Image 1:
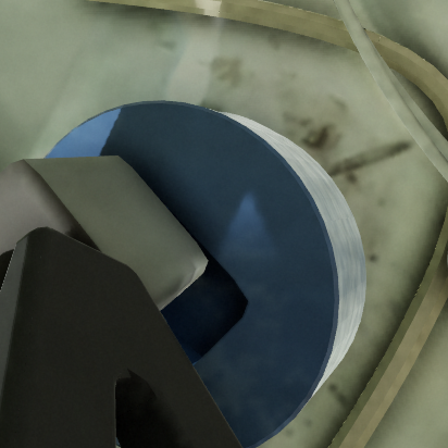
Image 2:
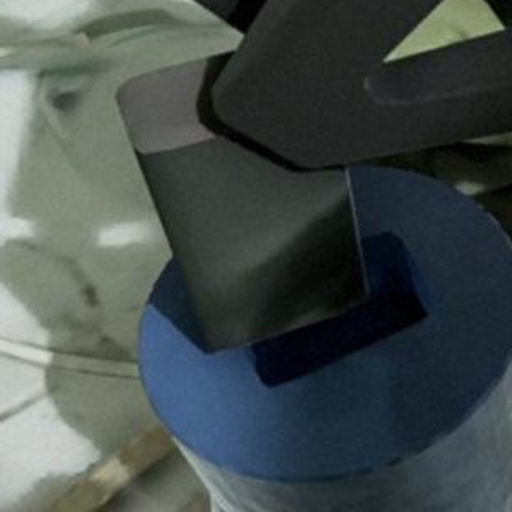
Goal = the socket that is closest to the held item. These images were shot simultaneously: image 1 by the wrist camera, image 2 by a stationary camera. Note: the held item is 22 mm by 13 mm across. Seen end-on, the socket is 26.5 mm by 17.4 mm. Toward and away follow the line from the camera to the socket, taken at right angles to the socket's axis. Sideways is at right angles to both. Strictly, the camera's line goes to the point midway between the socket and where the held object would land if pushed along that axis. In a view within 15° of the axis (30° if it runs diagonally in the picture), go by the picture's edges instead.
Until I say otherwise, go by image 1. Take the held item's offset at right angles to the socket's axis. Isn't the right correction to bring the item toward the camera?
Yes
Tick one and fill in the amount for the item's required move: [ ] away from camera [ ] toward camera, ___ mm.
Toward camera, 0.7 mm
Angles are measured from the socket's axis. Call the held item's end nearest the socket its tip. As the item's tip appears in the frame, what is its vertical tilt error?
Tip tilted up
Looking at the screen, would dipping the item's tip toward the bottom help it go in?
Yes
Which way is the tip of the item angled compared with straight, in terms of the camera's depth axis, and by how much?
Away from the camera, 4°
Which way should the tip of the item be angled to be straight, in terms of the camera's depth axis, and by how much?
Toward the camera, 4°
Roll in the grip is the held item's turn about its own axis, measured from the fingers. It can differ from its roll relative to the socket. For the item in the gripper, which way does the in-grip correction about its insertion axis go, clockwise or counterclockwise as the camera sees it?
clockwise
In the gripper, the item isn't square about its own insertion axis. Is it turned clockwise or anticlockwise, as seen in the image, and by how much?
anticlockwise, 10°
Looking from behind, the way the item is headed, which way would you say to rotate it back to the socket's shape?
Counterclockwise.
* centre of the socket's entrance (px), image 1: (153, 272)
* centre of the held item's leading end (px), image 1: (136, 231)
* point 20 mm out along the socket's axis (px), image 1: (98, 285)
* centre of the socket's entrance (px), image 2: (331, 305)
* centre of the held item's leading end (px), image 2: (281, 300)
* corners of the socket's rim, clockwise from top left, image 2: (219, 302), (393, 225), (445, 308), (263, 394)
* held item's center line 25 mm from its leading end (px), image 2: (244, 163)
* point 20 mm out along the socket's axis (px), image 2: (295, 209)
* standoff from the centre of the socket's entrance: 1.9 mm
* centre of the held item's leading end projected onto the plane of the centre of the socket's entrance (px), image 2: (285, 308)
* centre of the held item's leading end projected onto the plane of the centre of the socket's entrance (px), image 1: (141, 230)
